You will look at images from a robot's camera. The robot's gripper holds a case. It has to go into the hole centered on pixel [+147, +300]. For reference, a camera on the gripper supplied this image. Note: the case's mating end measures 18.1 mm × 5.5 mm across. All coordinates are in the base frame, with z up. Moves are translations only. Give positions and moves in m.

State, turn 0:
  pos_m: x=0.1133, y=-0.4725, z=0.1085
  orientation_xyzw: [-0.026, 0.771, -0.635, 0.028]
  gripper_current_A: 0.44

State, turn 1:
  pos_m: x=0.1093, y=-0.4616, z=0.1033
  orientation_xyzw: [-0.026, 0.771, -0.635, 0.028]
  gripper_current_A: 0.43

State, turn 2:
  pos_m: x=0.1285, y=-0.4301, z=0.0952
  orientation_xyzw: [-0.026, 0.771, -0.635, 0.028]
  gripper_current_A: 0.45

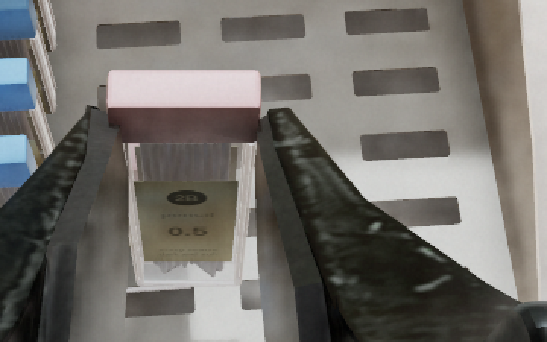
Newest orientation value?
[-0.026, 0.771, -0.635, 0.028]
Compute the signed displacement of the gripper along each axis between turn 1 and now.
x=0.0192, y=0.0315, z=-0.0081
